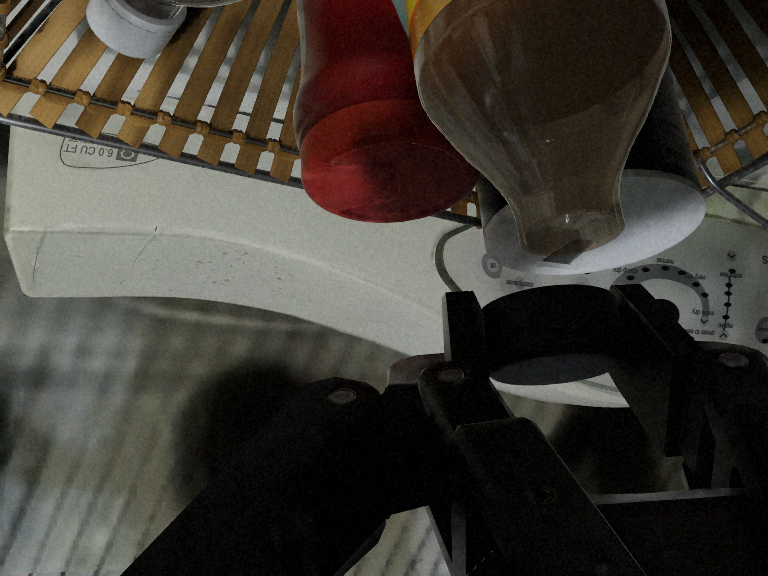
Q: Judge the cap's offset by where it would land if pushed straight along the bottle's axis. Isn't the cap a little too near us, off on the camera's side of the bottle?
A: Yes
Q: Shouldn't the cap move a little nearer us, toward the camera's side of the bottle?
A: No
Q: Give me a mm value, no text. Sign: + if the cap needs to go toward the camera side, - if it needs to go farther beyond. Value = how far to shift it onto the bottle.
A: -18
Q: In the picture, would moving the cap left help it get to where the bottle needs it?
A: No
